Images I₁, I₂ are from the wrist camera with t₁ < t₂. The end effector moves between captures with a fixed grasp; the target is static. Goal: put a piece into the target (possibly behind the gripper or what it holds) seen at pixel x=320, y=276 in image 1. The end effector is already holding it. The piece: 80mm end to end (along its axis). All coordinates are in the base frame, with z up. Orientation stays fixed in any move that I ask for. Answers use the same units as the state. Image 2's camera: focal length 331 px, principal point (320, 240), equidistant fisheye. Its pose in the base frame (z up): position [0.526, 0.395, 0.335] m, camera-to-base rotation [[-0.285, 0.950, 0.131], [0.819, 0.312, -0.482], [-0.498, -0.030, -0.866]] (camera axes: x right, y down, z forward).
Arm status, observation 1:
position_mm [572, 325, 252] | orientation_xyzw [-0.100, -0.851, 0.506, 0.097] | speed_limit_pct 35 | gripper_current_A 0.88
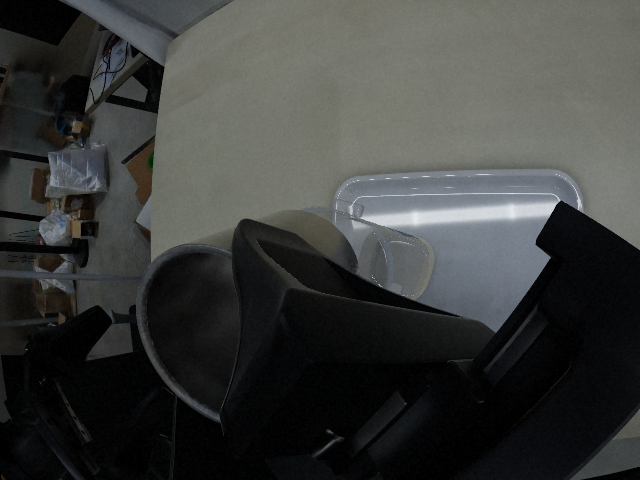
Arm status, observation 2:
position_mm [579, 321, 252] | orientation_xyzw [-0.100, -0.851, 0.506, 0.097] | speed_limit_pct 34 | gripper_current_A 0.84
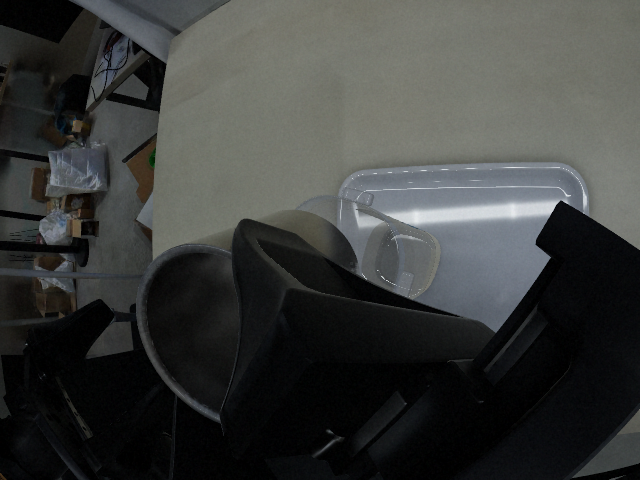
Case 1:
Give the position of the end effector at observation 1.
[572, 325, 252]
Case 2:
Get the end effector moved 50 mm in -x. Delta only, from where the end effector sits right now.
[-50, 0, 0]
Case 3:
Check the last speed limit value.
34%
